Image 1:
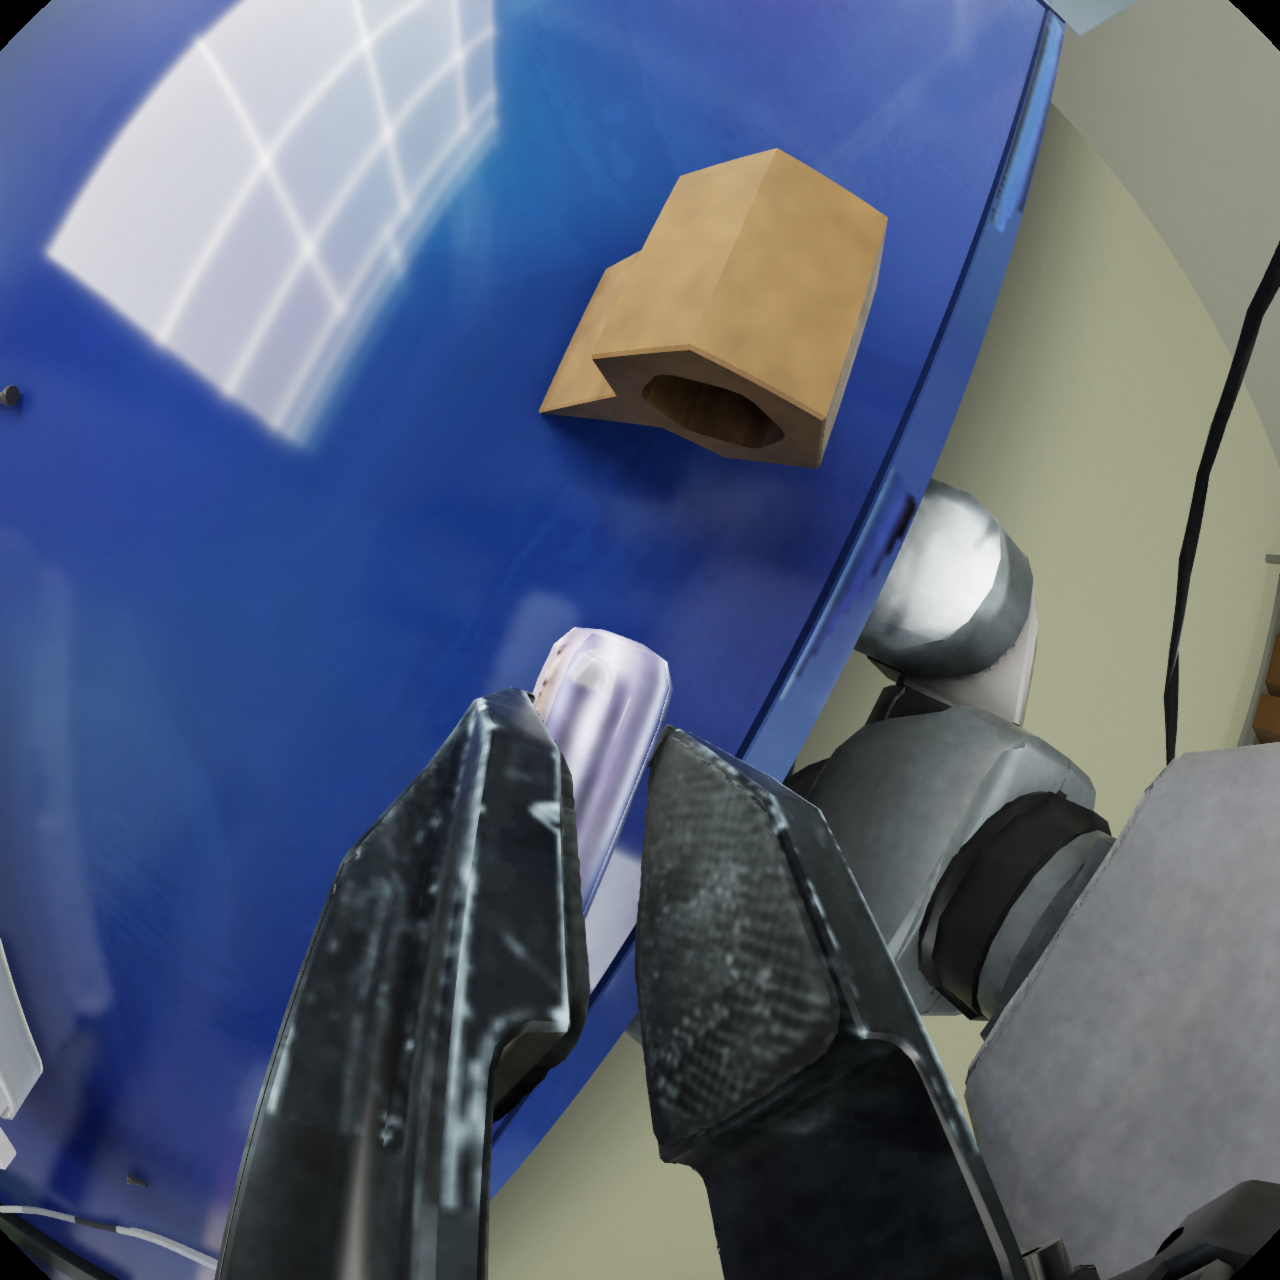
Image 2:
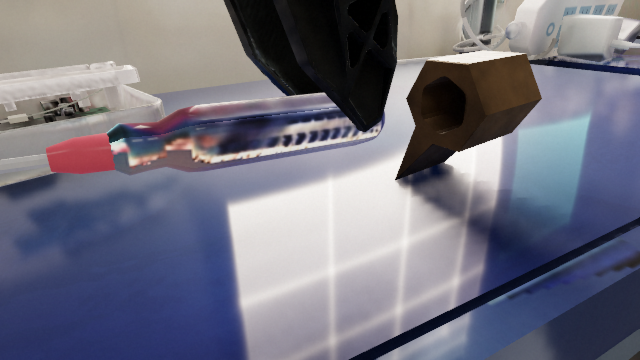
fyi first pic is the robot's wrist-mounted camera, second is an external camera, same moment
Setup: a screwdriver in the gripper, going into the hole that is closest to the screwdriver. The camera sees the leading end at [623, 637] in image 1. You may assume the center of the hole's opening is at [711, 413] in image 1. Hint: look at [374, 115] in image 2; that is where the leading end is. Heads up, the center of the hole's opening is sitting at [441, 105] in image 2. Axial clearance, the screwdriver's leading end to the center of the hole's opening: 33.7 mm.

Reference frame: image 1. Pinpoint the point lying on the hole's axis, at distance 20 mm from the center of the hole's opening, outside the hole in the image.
[660, 542]

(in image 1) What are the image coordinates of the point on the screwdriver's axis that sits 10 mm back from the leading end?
[596, 708]

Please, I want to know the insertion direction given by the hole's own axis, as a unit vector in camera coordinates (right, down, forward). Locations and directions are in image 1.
[0.36, -0.93, -0.04]

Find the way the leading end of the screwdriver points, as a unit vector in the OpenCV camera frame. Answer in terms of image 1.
[0.35, -0.94, 0.03]

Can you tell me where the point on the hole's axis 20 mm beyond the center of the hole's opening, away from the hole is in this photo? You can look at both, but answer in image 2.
[404, 115]

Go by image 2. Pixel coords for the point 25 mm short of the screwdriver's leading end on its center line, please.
[310, 124]

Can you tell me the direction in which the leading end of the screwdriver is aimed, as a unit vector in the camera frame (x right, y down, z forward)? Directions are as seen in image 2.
[0.83, -0.20, 0.52]

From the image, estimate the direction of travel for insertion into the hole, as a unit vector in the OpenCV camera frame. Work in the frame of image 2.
[0.82, -0.27, 0.50]

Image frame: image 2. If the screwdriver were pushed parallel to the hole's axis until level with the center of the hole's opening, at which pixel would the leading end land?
[440, 99]

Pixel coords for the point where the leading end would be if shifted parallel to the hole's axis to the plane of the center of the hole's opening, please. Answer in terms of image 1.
[712, 407]

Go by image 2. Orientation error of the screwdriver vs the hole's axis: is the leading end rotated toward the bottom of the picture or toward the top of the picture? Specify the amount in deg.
4 degrees down

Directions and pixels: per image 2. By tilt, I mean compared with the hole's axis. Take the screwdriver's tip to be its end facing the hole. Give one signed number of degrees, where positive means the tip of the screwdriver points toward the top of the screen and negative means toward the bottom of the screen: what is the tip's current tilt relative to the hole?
-4

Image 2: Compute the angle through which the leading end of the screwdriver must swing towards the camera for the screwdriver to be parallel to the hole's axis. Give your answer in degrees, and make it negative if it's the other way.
1

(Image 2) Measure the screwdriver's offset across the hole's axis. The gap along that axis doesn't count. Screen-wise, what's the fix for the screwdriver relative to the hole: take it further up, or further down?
Take it further down on the screen.

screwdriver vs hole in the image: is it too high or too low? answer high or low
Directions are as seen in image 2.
high

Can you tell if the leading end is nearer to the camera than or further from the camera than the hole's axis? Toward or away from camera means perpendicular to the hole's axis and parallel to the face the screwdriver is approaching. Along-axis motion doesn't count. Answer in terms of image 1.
Nearer
